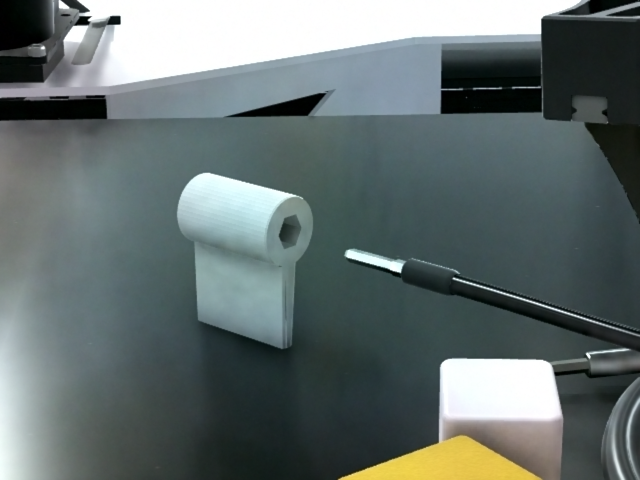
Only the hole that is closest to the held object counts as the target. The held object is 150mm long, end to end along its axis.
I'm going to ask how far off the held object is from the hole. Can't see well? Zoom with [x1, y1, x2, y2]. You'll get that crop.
[250, 150, 450, 350]
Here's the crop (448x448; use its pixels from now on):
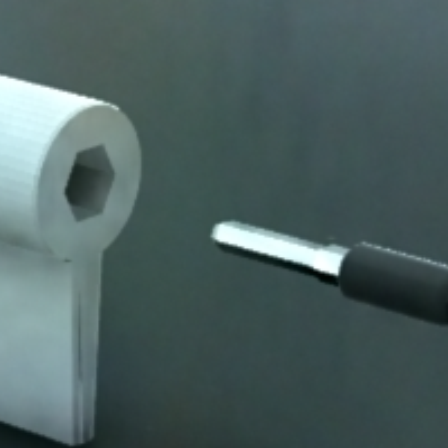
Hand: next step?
It's lined up and straight, so push it straight in.
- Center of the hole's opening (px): (89, 183)
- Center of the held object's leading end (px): (218, 233)
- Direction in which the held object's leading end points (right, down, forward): [-0.77, -0.21, 0.60]
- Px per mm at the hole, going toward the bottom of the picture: 7.9
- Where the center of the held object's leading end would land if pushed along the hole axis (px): (86, 196)
